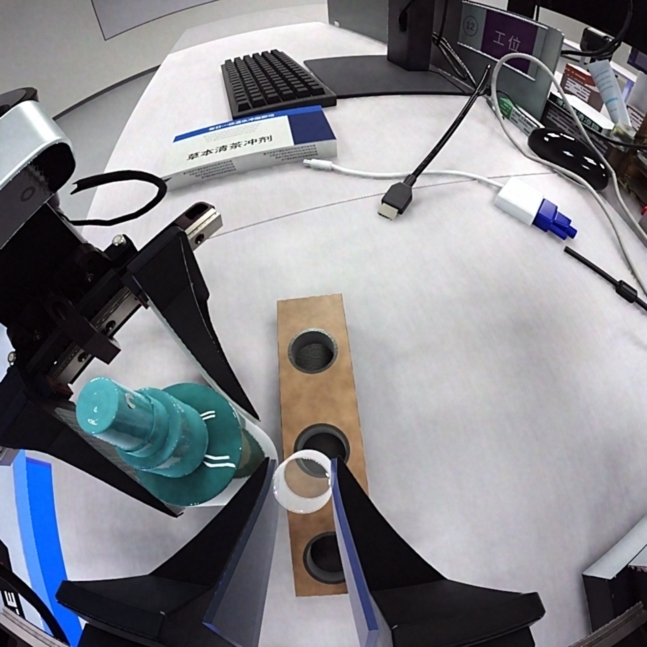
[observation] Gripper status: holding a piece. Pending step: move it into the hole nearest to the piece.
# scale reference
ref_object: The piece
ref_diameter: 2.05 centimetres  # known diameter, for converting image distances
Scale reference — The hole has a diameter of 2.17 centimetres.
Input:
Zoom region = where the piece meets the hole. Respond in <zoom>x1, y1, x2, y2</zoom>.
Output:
<zoom>220, 370, 410, 560</zoom>
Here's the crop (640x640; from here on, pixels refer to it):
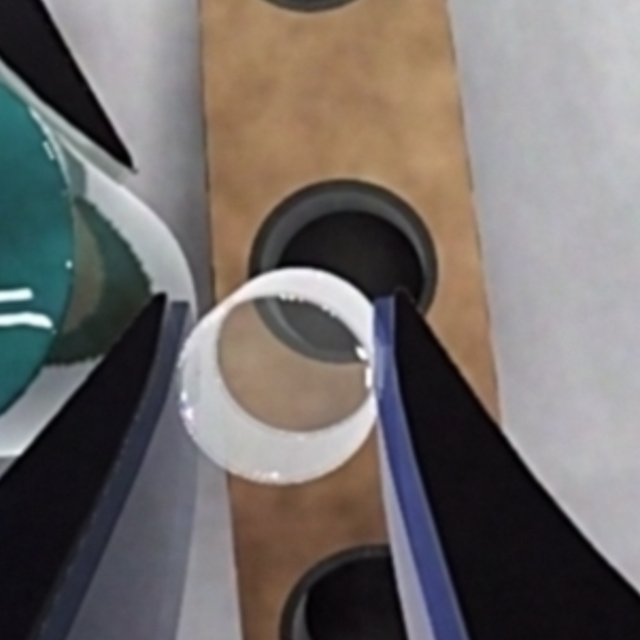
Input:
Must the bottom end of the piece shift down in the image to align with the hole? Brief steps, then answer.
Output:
Bottom at (298, 354), hole at (342, 270)
Gap along the axis ≈ 15.2 mm
Pushed straight in, it lands at (310, 358)
Its miss has a component of 88.2 px down in the image
Scale that way ≈ 7.44 px/mm
Offset = 88.2 / 7.44 = 11.9 mm
So: No
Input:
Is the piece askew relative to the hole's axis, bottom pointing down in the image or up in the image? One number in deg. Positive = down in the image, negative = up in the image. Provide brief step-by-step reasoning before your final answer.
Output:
Bottom at (298, 354)
20 mm back along its center line: (281, 380)
If it were straight, that would be at (277, 346)
The difference has a component of 34.2 px down in the image
At about 9.84 px/mm, that's 34.2 / 9.84 = 3.5 mm
Its top leans asin(3.5 / 20) = 10° that way, so its bottom points up in the image
So: -10
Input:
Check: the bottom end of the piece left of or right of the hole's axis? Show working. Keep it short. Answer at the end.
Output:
Bottom at (298, 354), hole at (342, 270)
Gap along the axis ≈ 15.2 mm
Pushed straight in, it lands at (310, 358)
Its miss has a component of 31.2 px left
Scale that way ≈ 7.65 px/mm
Offset = 31.2 / 7.65 = 4.1 mm
So: Left
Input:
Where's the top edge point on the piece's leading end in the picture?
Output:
(298, 268)
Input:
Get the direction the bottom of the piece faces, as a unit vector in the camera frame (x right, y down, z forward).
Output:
[0.04, 0.33, 0.94]
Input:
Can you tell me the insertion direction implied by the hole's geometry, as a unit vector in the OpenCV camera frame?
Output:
[0.06, 0.49, 0.87]
